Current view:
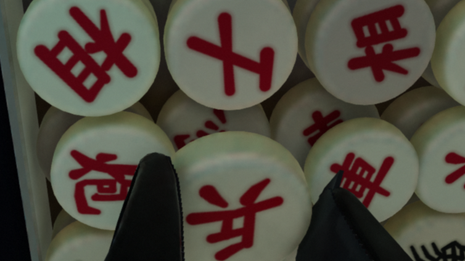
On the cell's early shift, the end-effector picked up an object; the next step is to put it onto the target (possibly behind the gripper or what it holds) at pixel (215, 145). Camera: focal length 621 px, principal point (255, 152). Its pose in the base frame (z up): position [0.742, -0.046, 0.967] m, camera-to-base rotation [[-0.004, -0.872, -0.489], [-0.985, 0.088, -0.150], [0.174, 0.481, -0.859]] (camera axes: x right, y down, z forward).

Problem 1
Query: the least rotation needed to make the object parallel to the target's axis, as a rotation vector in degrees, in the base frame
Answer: [3, 4, 0]
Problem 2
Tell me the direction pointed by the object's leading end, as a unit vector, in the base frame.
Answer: [0.07, -0.05, -1.00]
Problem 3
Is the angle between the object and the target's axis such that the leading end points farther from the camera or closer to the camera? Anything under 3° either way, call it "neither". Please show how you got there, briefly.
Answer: If it were straight, the object would be seen about 33° from end-on
It's seen about 37° from end-on
Its rear end leans 37 - 33 = 4° farther from the camera, so its leading end points closer to the camera
Answer: closer
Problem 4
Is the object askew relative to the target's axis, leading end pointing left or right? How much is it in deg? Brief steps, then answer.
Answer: Leading end at (230, 190)
10 mm back along its center line: (235, 227)
If it were straight, that would be at (238, 223)
The difference has a component of 3.7 px left
At about 6.15 px/mm, that's 3.7 / 6.15 = 0.6 mm
Its rear end leans asin(0.6 / 10) = 3° that way, so its leading end points right
Answer: right, 3°
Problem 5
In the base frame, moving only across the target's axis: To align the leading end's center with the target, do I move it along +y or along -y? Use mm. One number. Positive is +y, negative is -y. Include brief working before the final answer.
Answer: Move right ≈ -0.6 mm, along [0.18, -0.98, 0.00]
Move farther from the camera ≈ 8.2 mm, along [-0.98, -0.18, 0.00]
y: -0.6 × -0.98 + 8.2 × -0.18 = -0.9 mm
Answer: -0.9
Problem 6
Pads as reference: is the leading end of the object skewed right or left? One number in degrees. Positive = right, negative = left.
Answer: -1
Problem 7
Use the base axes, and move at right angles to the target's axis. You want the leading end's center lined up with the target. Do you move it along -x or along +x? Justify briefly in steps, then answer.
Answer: Move right ≈ -0.6 mm, along [0.18, -0.98, 0.00]
Move farther from the camera ≈ 8.2 mm, along [-0.98, -0.18, 0.00]
x: -0.6 × 0.18 + 8.2 × -0.98 = -8.1 mm
Answer: -x
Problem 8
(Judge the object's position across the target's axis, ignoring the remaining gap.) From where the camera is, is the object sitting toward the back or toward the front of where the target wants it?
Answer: front
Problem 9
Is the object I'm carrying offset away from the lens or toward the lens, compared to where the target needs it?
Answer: It's offset toward the lens.
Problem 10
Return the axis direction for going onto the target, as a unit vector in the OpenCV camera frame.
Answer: [-0.17, -0.48, 0.86]
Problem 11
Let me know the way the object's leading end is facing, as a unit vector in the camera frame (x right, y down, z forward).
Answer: [-0.12, -0.54, 0.83]
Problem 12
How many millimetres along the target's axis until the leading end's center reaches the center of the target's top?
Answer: 31.9 mm
